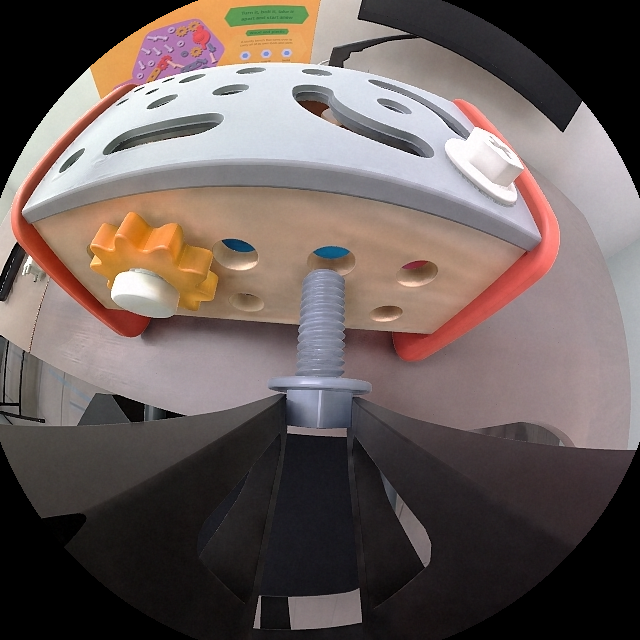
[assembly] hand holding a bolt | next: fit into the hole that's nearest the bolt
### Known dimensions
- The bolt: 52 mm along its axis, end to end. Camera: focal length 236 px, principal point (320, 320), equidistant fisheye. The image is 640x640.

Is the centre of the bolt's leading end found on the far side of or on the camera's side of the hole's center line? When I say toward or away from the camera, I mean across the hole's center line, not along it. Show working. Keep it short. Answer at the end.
Leading end at (325, 278), hole at (331, 262)
Gap along the axis ≈ 2.5 mm
Pushed straight in, it lands at (325, 272)
Its miss has a component of 10.3 px away from the camera
Scale that way ≈ 1.7 px/mm
Offset = 10.3 / 1.7 = 6.1 mm
=> Far side
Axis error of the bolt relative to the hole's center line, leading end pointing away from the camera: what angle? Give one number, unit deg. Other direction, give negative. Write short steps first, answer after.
If it were straight, the bolt would be seen about 53° from end-on
It's seen about 58° from end-on
Its tail end leans 58 - 53 = 5° away from the camera, so its leading end points towards the camera
=> -5
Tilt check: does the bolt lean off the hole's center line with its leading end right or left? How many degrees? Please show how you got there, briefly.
Leading end at (325, 278)
50 mm back along its center line: (319, 419)
If it were straight, that would be at (323, 419)
The difference has a component of 4.7 px left
At about 3.32 px/mm, that's 4.7 / 3.32 = 1.4 mm
Its tail end leans asin(1.4 / 50) = 2° that way, so its leading end points right
=> Right, 2 deg
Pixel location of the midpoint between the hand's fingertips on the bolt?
(318, 412)
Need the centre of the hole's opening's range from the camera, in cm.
8.5 cm
